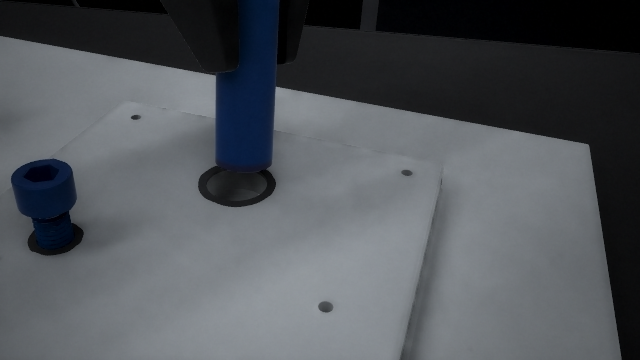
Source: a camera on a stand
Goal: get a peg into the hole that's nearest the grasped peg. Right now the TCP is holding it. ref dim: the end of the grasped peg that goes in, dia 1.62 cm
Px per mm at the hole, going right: 3.6
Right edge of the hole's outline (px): (267, 182)
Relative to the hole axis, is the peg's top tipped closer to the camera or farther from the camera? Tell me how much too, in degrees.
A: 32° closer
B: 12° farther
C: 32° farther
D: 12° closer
B
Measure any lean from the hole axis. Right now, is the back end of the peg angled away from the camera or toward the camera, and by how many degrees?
Away from the camera, 12 degrees
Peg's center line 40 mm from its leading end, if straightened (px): (242, 27)
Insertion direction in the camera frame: [-0.06, 0.83, 0.56]
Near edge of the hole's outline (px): (237, 201)
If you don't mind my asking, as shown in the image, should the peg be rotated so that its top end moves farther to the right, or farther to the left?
Its top end should move 2° farther to the left.
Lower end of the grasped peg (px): (243, 163)
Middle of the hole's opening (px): (236, 183)
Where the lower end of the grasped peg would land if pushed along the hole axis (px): (243, 175)
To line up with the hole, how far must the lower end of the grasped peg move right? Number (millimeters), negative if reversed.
-2.0
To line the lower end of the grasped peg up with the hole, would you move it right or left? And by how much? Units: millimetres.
Left, 2.0 mm
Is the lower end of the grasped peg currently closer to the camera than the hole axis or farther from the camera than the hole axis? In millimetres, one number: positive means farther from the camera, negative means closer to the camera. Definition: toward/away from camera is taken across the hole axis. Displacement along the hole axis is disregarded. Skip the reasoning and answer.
3.7
